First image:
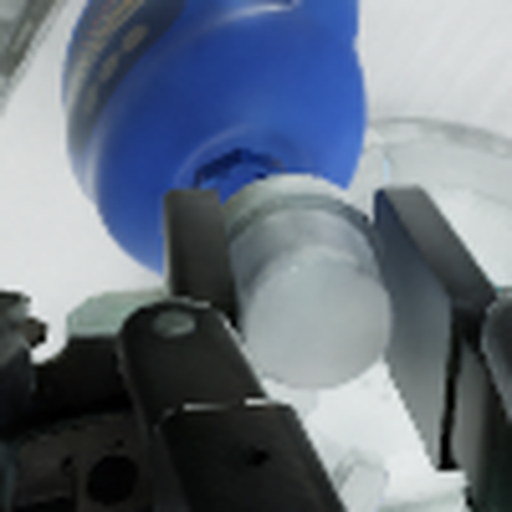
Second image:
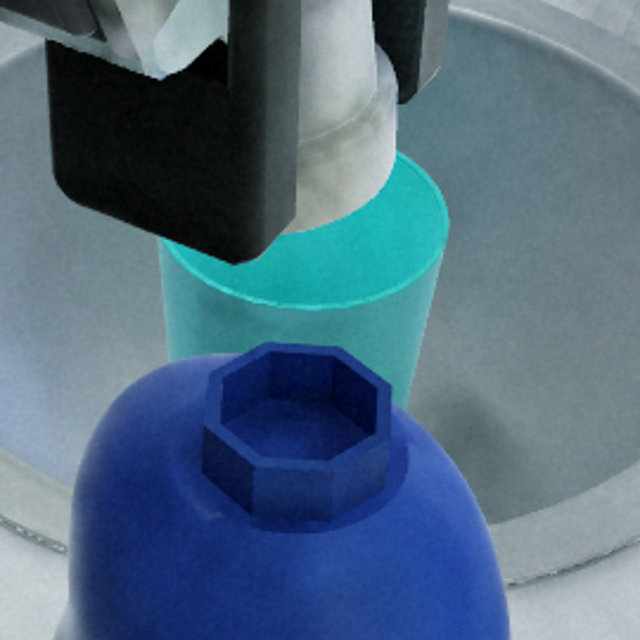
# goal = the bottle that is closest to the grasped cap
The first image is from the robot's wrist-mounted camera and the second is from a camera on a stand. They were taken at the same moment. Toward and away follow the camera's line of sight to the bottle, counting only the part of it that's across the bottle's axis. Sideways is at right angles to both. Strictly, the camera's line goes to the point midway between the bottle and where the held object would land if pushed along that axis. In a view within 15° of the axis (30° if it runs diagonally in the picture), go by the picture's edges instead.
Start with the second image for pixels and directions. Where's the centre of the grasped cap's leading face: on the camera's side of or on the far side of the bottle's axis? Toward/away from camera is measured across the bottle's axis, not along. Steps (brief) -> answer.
The second image: leading end at [262, 156], bottle at [298, 404]
The first image: leading end at [287, 254], bottle at [247, 218]
Let g be the gap along the axis, d the offset away from the second image's camera, and s the offset to the right in the second image
s ≈ -5.1 mm
In the second image it looks 23.0 mm out along the axis: 0.73 g + 0.68 d + 0.01 s = 23.0
In the first image it looks 3.5 mm across the axis (right is positive): 0.99 d + 0.14 s = 3.5
Solving: g = 27.6 mm, d = 4.3 mm
Answer: far side
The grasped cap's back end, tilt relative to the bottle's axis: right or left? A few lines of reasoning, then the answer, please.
Leading end at [262, 156]
10 mm back along its center line: [260, 69]
If it were straight, that would be at [267, 70]
The difference has a component of 7.5 px left
At about 10.99 px/mm, that's 7.5 / 10.99 = 0.7 mm
Its back end leans asin(0.7 / 10) = 4° that way, so its leading end points right
Answer: left
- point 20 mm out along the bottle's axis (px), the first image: [267, 272]
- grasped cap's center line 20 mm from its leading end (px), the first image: [312, 313]
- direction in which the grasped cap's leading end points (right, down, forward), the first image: [0.00, -0.31, 0.95]
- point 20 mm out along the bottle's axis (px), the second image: [310, 250]
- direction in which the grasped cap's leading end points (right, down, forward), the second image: [0.10, 0.75, 0.65]
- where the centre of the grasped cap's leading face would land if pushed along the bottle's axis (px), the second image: [249, 372]
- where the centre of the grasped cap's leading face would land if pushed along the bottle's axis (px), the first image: [257, 181]
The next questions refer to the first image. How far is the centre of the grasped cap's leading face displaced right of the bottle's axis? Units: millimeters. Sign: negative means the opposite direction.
+3.6
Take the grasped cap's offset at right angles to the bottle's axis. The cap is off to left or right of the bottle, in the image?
Right
